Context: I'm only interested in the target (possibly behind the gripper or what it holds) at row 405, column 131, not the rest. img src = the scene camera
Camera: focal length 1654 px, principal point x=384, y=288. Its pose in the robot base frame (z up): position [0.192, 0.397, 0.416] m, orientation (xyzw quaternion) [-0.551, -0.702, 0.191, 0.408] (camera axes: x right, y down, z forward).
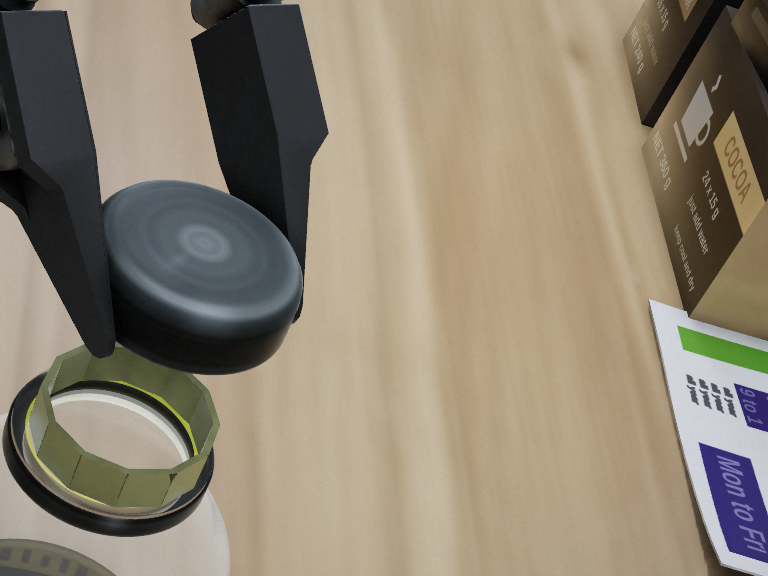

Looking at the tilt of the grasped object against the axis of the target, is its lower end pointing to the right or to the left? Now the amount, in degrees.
0.7° left
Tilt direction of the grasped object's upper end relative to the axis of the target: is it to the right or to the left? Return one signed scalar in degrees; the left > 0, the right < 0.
-0.7
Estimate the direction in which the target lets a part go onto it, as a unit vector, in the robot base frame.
[0.00, 0.00, -1.00]
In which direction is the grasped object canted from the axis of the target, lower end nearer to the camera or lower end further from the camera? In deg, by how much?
0.4° nearer
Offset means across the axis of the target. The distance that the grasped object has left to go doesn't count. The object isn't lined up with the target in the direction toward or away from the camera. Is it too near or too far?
Too far
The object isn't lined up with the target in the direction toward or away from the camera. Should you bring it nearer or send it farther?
Nearer
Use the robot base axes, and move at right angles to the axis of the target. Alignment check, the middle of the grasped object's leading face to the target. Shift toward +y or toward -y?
-y
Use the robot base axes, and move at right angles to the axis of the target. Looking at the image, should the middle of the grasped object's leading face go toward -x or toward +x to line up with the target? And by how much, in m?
0.0043 m +x
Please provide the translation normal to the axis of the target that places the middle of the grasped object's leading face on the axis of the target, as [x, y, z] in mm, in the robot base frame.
[4.3, -1.5, 0.0]
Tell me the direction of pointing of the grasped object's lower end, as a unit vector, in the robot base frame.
[0.01, -0.01, -1.00]
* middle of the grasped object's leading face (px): x=182, y=296
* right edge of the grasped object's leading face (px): x=284, y=338
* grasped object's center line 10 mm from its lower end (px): x=198, y=256
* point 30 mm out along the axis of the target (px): x=176, y=293
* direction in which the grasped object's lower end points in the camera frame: [-0.38, 0.72, 0.59]
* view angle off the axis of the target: 46.3°
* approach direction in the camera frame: [-0.36, 0.72, 0.59]
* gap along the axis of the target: 0.0263 m
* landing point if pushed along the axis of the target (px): x=142, y=393
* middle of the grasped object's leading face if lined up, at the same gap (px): x=170, y=308
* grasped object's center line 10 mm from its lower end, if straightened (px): x=198, y=256
